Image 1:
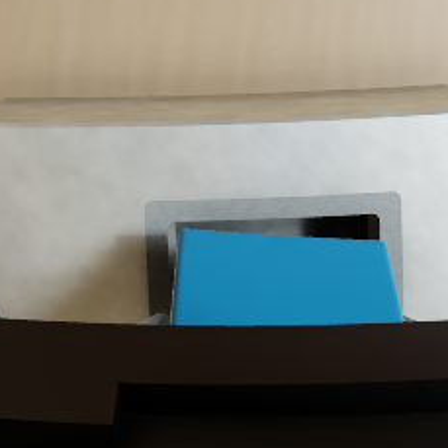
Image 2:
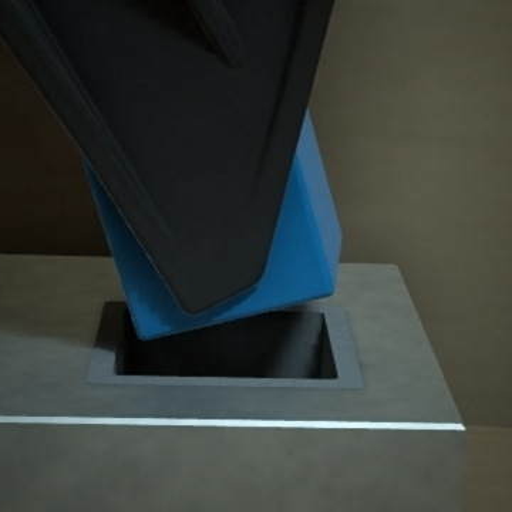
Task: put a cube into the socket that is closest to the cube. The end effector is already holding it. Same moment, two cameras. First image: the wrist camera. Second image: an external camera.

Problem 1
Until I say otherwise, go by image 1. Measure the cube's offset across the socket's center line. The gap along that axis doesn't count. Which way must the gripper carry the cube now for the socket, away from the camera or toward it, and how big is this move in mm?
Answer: Away from the camera, 3.0 mm.
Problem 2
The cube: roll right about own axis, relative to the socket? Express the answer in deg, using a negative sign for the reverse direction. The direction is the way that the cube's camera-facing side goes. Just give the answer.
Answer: +7
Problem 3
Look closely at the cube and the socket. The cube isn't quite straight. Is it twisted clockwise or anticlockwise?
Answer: clockwise
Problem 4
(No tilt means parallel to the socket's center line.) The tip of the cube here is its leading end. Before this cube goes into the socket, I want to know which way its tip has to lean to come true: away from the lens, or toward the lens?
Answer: Away from the lens
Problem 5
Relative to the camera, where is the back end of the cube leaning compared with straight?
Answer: Away from the camera
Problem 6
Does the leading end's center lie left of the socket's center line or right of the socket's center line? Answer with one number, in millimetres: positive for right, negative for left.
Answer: -0.5
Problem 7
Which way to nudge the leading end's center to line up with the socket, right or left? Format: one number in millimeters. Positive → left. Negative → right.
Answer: -0.5
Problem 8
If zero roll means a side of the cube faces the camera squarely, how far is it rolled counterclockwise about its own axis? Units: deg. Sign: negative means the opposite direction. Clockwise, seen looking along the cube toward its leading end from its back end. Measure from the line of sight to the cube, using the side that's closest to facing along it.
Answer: -8
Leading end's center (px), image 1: (273, 314)
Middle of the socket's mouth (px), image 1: (277, 316)
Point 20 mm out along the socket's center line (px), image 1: (281, 359)
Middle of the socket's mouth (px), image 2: (225, 341)
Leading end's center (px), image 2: (246, 288)
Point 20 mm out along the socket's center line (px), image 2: (229, 214)
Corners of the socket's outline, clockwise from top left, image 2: (124, 307), (323, 312), (338, 379), (111, 375)
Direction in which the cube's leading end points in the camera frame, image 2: [0.25, 0.93, 0.27]
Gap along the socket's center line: 8.3 mm
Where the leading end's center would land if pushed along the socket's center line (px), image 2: (244, 340)
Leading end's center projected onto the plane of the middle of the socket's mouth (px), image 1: (272, 299)
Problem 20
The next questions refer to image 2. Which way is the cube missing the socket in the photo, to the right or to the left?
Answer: It's missing it to the right.
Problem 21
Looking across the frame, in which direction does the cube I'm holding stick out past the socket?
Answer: To the right.
